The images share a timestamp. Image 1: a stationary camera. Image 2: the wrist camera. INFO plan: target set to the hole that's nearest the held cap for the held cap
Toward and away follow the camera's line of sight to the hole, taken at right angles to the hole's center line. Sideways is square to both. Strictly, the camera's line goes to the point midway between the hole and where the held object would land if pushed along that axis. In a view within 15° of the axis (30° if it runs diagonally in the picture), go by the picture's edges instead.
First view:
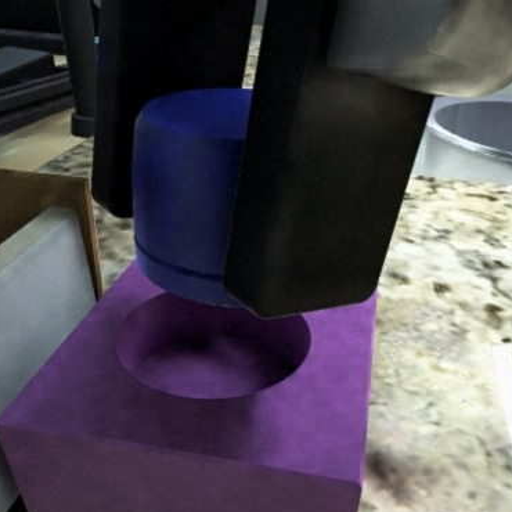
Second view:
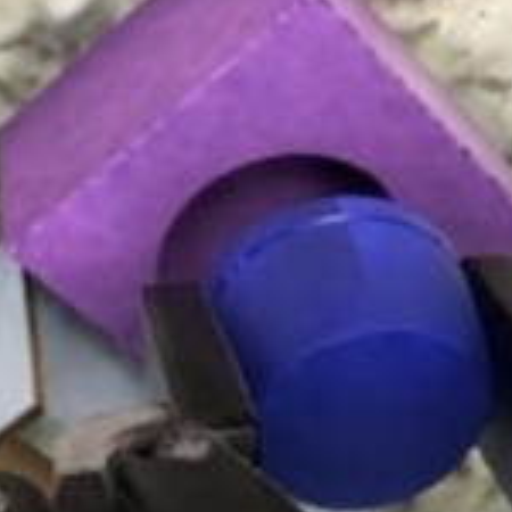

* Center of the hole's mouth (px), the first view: (215, 333)
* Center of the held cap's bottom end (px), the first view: (241, 255)
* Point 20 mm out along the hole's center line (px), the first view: (211, 225)
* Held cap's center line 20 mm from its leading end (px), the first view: (240, 122)
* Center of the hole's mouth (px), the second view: (282, 263)
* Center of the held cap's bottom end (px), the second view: (326, 304)
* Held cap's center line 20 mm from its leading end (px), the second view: (368, 415)
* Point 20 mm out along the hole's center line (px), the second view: (316, 359)
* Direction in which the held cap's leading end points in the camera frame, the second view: [-0.08, -0.53, 0.84]
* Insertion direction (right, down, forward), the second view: [-0.07, -0.52, 0.85]
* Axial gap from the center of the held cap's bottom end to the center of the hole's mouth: 15 mm
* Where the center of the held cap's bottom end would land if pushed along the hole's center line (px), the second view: (300, 236)
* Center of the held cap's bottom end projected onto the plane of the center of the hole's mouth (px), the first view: (241, 331)
